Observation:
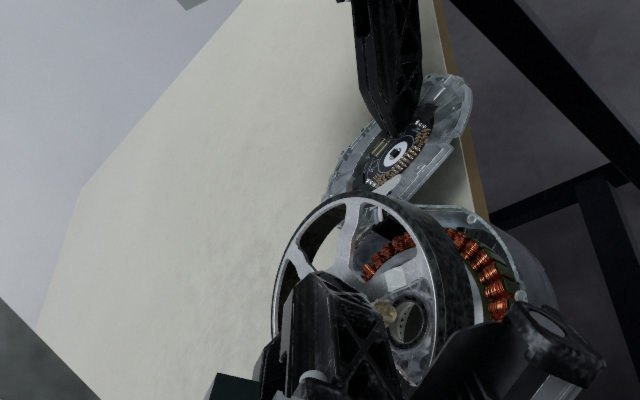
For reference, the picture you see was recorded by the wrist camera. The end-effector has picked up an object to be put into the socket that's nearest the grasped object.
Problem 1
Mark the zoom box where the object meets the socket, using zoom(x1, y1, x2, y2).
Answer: zoom(330, 270, 430, 370)
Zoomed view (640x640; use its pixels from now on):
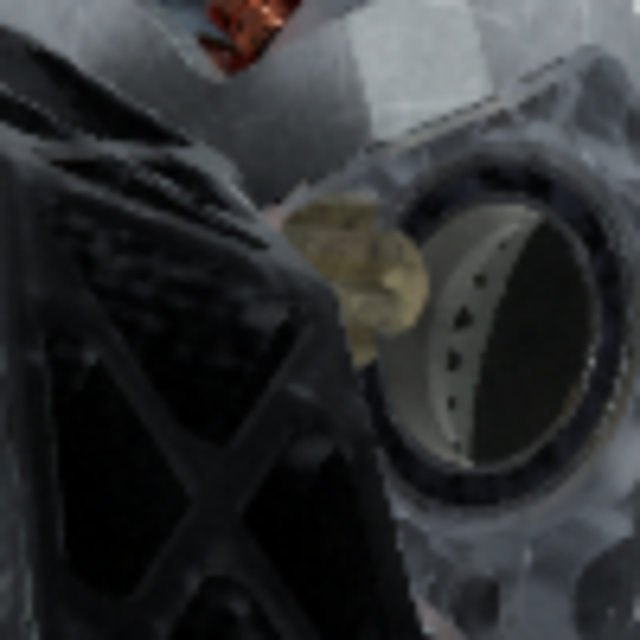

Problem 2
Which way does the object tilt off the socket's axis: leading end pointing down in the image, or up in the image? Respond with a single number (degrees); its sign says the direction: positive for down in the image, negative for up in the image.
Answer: -10.5

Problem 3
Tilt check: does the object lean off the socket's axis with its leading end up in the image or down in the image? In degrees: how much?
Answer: Up, 10.5°

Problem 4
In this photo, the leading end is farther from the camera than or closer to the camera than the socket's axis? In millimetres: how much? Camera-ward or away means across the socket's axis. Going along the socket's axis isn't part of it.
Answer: Farther, 6.0 mm

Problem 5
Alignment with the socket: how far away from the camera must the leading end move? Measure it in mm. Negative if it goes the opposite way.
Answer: -6.0
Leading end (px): (388, 281)
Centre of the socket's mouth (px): (483, 332)
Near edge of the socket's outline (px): (581, 366)
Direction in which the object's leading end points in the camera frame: [0.76, 0.18, 0.63]
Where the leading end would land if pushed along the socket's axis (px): (414, 290)
